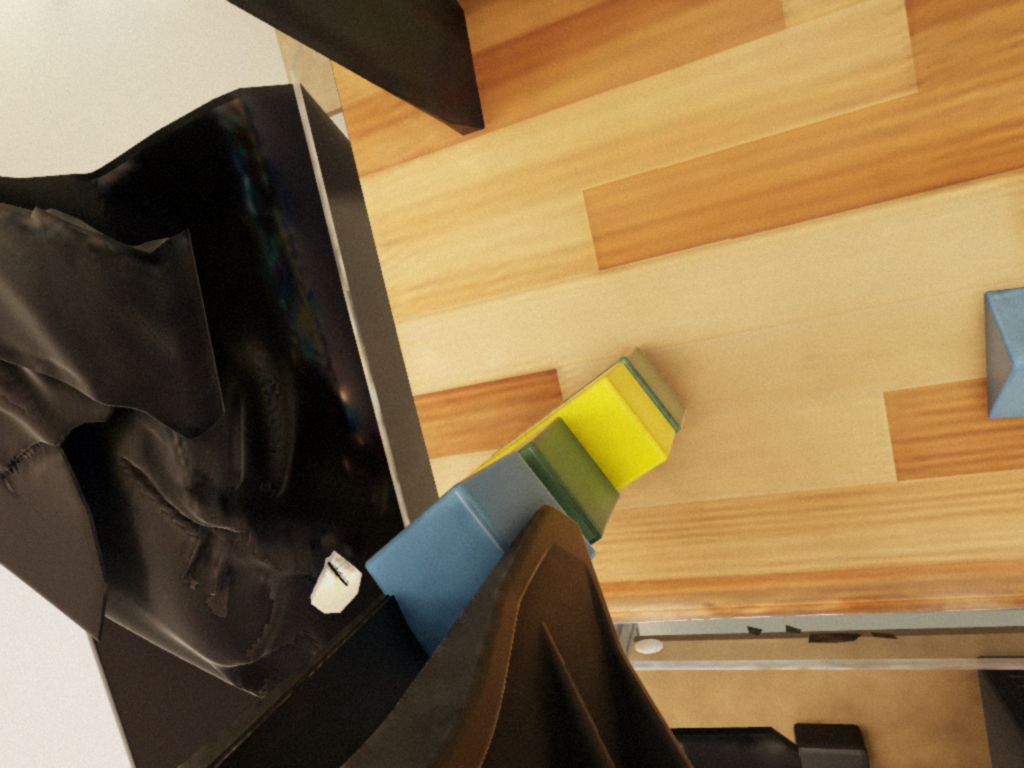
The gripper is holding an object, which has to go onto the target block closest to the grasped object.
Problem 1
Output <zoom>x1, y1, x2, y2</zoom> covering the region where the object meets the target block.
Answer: <zoom>370, 380, 670, 680</zoom>
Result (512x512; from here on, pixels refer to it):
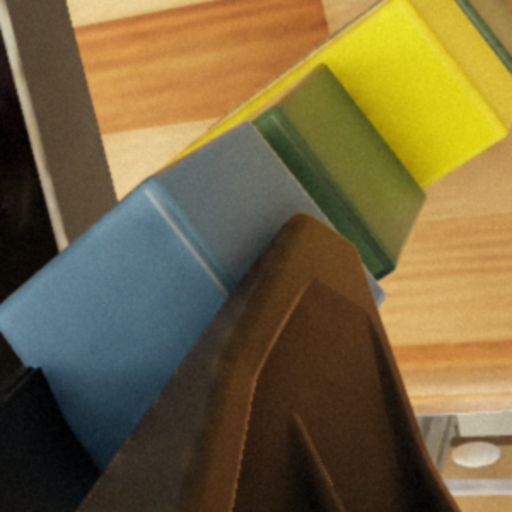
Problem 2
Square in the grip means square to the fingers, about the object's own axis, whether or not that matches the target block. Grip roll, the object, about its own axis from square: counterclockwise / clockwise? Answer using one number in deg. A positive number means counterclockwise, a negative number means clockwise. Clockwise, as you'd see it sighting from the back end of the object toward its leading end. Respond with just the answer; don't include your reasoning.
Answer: 13
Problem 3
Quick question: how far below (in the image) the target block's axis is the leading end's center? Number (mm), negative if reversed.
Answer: -2
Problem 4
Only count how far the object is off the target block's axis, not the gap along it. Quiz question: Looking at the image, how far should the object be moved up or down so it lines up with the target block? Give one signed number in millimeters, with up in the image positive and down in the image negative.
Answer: -2 mm
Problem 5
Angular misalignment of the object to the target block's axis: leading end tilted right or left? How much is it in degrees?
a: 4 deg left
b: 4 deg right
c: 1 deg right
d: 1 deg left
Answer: b
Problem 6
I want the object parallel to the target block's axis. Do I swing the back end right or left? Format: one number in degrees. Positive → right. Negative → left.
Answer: 4
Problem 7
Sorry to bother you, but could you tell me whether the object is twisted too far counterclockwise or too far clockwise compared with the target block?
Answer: Counterclockwise
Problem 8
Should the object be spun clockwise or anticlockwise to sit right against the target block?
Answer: clockwise
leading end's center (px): (242, 263)
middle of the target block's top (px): (259, 239)
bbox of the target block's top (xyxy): [130, 104, 399, 365]
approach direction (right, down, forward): [0.32, -0.19, 0.93]
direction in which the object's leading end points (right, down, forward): [0.38, -0.13, 0.91]
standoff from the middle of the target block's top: 12 mm
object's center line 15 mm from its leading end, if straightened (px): (201, 314)
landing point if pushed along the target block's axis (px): (268, 229)
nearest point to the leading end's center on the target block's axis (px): (232, 274)
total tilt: 5 deg
